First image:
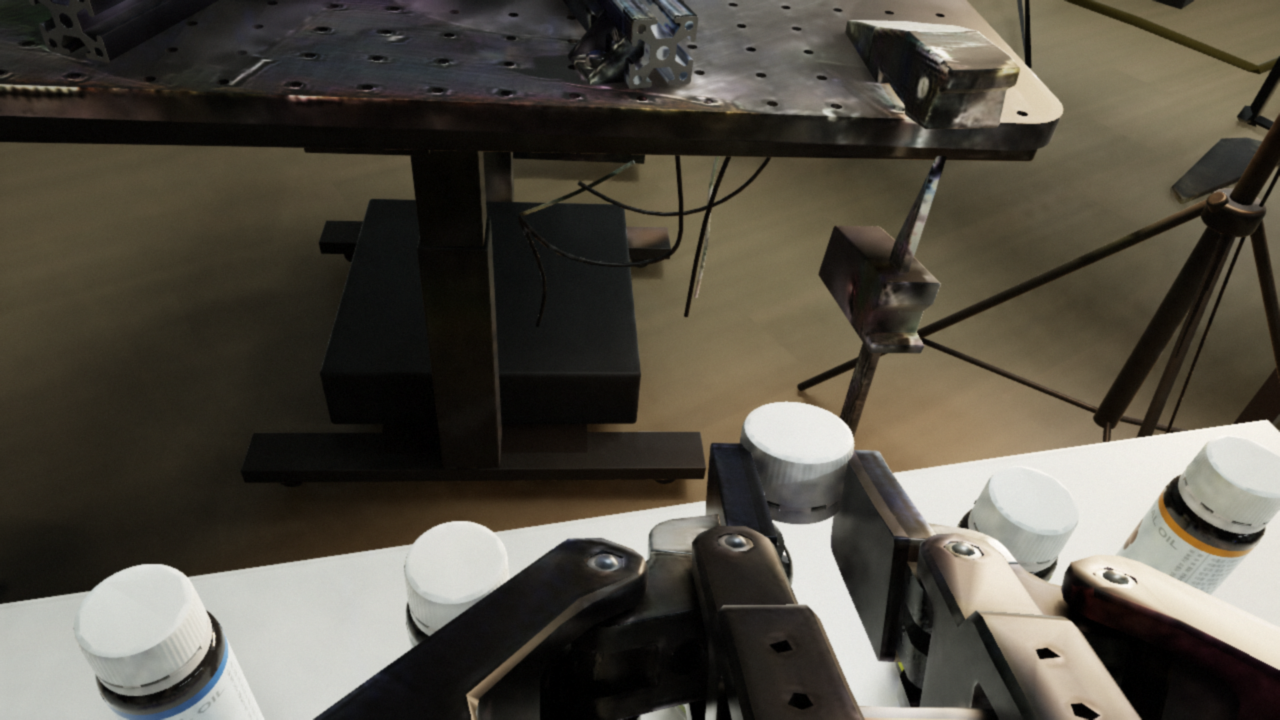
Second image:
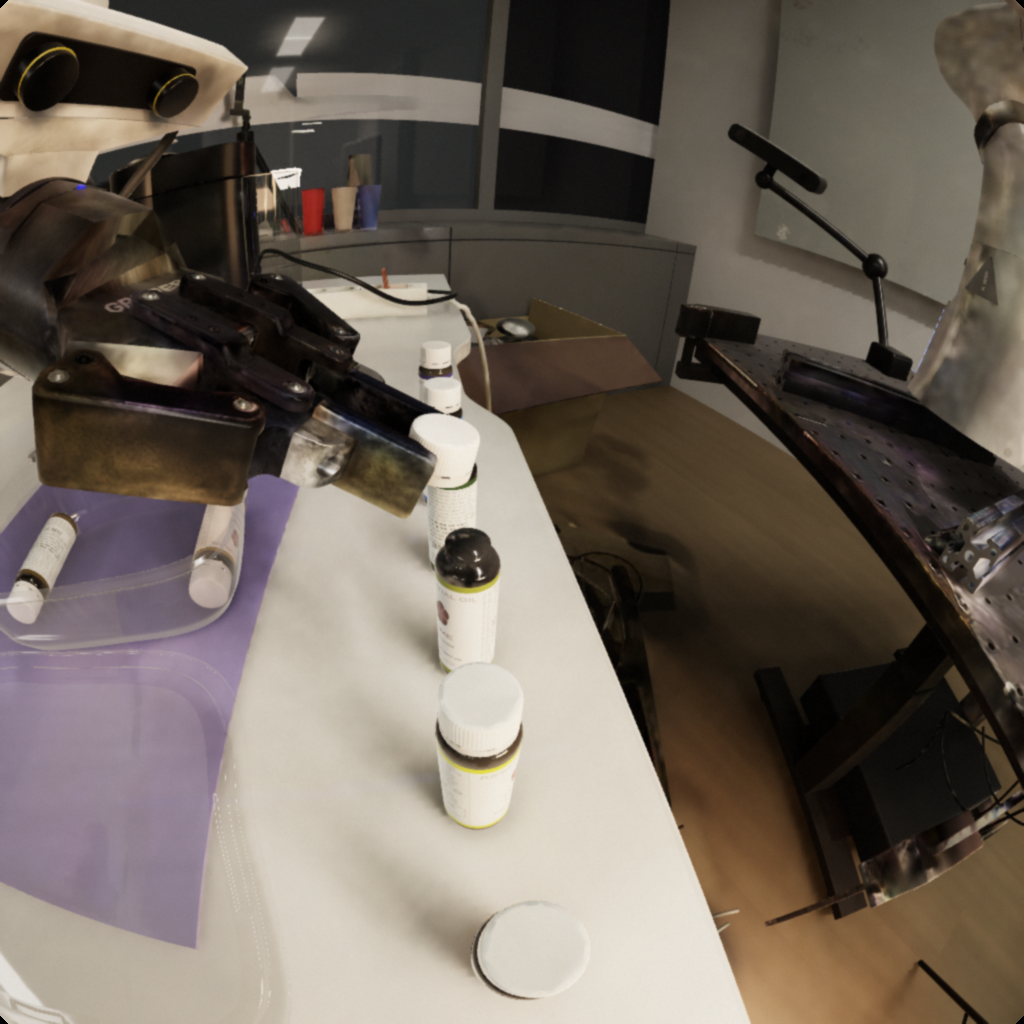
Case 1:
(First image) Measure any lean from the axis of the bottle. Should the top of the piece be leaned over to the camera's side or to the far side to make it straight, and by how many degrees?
To the camera's side, 11 degrees.

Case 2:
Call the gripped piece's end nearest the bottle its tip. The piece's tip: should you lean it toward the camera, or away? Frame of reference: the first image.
away

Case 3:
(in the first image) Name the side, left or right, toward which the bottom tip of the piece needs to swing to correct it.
left

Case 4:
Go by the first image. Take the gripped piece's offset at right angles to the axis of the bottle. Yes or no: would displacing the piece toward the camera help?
No

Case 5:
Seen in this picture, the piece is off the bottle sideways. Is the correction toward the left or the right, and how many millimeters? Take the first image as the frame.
Toward the left, 5.0 mm

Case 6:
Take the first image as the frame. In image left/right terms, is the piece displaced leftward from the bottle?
No

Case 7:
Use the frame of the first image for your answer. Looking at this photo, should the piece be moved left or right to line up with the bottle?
It should be moved left.
